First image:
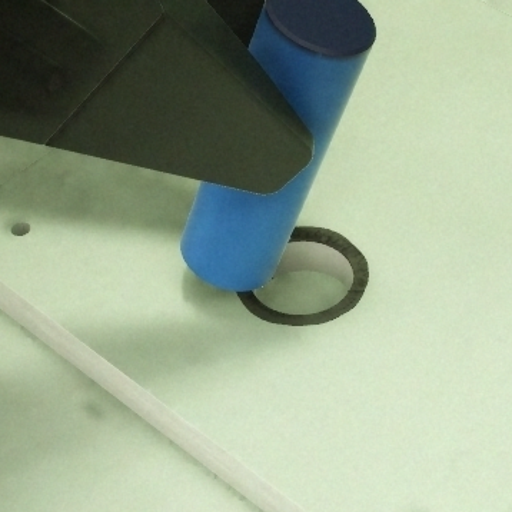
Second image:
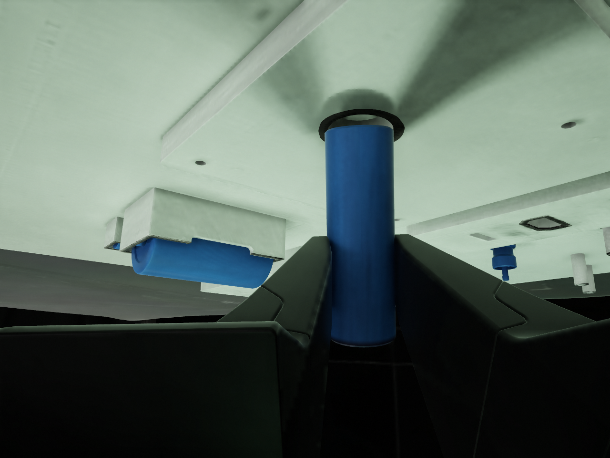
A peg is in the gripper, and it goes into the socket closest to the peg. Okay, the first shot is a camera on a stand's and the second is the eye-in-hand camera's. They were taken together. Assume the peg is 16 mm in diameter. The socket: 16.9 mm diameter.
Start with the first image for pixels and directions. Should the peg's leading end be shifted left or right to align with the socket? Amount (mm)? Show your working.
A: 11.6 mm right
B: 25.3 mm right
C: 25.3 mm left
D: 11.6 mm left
Leading end at (227, 255), socket at (301, 275)
Gap along the axis ≈ 5.8 mm
Pushed straight in, it lands at (230, 280)
Its miss has a component of 70.9 px left
Scale that way ≈ 6.12 px/mm
Offset = 70.9 / 6.12 = 11.6 mm
Answer: A
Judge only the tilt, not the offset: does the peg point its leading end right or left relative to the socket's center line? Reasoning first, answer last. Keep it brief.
Leading end at (227, 255)
30 mm back along its center line: (281, 118)
If it were straight, that would be at (211, 112)
The difference has a component of 69.6 px right
At about 6.87 px/mm, that's 69.6 / 6.87 = 10.1 mm
Its rear end leans asin(10.1 / 30) = 20° that way, so its leading end points left
Answer: Left
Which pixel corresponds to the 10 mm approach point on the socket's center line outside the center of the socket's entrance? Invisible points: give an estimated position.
(298, 232)
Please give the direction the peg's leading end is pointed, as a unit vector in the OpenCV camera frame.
[-0.31, 0.63, 0.71]
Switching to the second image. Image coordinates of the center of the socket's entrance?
(360, 131)
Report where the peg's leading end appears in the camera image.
(358, 130)
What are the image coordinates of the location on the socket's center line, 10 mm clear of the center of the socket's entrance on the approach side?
(360, 166)
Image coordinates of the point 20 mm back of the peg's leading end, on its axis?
(360, 215)
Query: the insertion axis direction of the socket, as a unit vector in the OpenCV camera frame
[0.02, -0.96, 0.28]
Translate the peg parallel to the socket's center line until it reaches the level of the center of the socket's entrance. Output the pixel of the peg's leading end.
(358, 108)
